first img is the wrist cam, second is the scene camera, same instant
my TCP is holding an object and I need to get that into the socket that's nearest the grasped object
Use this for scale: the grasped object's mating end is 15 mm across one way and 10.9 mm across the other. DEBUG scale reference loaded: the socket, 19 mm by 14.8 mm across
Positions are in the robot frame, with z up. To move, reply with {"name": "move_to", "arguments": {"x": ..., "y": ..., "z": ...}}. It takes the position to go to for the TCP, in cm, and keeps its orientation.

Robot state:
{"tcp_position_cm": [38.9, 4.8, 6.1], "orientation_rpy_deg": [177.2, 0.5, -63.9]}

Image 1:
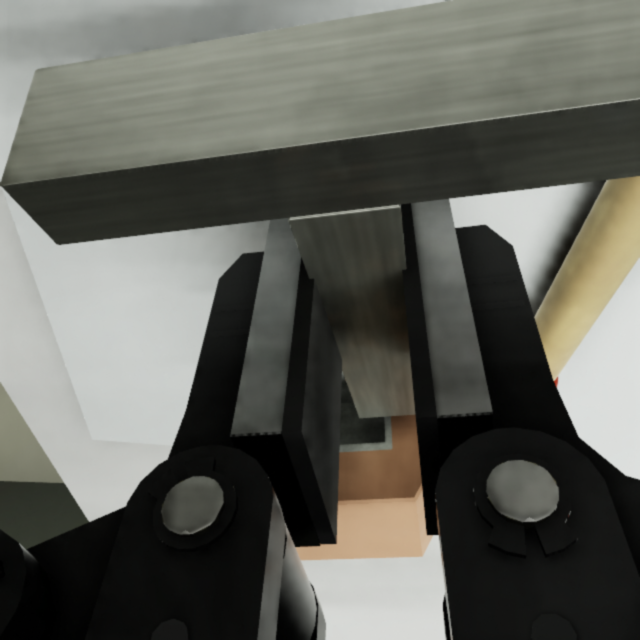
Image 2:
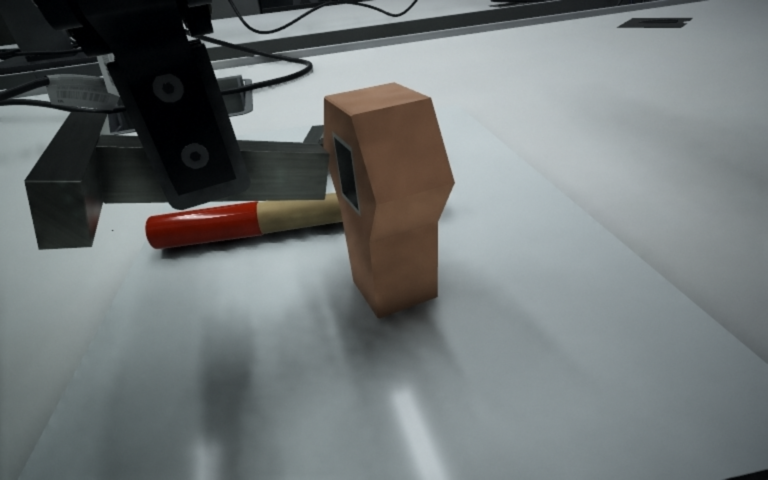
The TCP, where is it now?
[38.9, 4.8, 6.1]
